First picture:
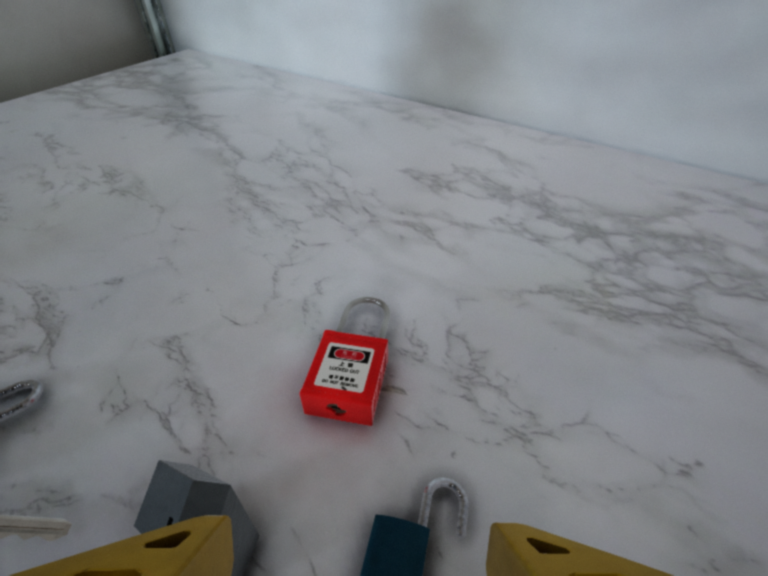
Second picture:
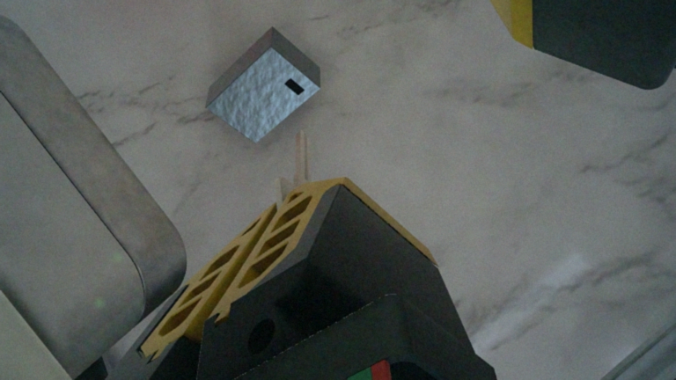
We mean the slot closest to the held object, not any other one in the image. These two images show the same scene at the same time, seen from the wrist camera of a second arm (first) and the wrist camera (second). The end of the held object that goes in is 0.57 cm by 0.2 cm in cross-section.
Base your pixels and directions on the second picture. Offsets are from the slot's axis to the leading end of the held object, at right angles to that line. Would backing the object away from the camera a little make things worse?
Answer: No

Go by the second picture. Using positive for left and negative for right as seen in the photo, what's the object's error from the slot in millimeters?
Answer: -2.9 mm

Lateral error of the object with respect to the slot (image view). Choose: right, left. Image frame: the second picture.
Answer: Right

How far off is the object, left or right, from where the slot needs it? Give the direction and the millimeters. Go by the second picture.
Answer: 2.9 mm right

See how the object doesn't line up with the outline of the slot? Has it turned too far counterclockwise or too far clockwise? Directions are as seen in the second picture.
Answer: clockwise

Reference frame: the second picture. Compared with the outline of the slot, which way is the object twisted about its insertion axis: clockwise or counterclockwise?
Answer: It's twisted clockwise.
